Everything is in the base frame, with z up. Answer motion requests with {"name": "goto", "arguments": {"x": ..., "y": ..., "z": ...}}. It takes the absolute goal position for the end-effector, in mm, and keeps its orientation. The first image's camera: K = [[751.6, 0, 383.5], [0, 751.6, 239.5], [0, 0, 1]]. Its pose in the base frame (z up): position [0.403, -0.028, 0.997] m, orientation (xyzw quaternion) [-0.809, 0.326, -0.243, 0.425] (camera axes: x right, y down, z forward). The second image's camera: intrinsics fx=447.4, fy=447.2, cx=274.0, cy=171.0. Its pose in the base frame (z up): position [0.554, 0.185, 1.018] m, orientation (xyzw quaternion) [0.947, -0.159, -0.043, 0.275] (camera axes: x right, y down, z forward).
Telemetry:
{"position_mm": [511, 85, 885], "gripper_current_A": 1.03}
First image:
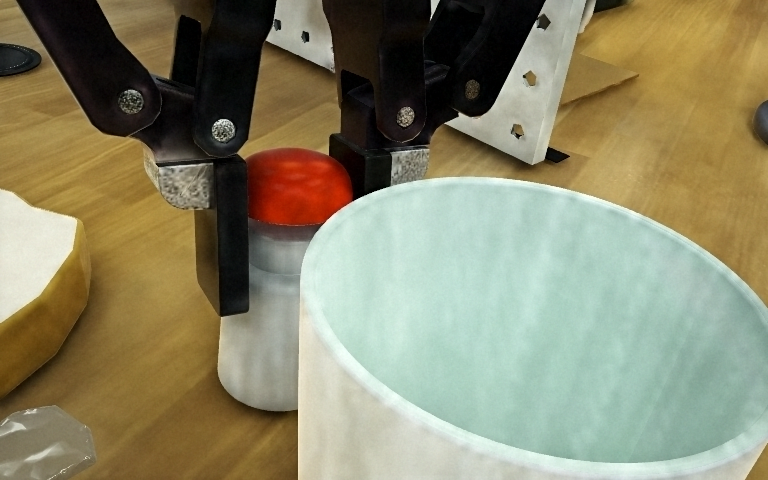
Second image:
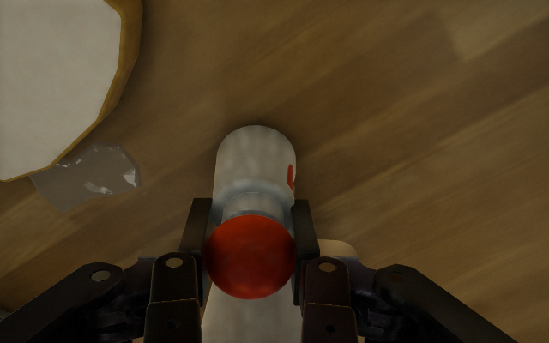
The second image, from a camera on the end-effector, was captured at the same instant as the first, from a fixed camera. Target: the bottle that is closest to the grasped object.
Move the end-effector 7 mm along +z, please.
{"name": "goto", "arguments": {"x": 511, "y": 85, "z": 892}}
